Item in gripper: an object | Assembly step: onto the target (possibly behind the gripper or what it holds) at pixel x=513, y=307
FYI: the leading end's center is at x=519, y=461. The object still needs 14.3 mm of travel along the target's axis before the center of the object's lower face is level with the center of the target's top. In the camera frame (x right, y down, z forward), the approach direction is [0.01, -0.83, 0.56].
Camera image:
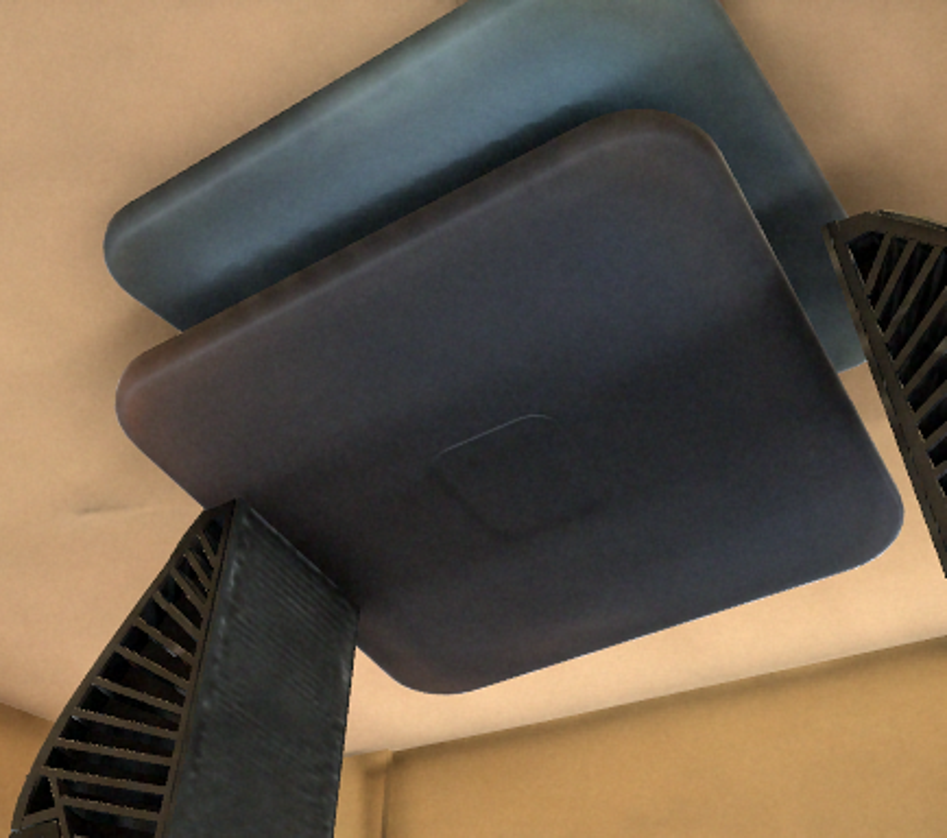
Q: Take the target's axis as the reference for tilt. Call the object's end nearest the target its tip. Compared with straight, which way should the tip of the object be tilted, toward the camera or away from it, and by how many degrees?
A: Toward the camera, 12°

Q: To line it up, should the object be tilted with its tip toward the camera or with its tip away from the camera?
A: Tilt it 12° with its tip toward the camera.

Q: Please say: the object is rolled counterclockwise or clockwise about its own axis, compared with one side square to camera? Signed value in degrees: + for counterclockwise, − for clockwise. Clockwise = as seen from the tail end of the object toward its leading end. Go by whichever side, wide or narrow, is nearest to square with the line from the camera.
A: 27

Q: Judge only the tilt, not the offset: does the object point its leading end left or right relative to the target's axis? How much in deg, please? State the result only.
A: 0°

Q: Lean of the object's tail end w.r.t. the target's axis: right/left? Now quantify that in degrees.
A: 0°

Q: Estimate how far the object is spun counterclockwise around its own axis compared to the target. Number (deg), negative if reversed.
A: -3

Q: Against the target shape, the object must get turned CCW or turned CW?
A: CCW

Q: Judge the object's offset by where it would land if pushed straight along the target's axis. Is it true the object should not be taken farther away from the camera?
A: Yes
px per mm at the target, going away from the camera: 5.3
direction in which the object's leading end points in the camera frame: [0.04, -0.69, 0.72]
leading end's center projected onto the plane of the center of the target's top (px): x=513, y=366
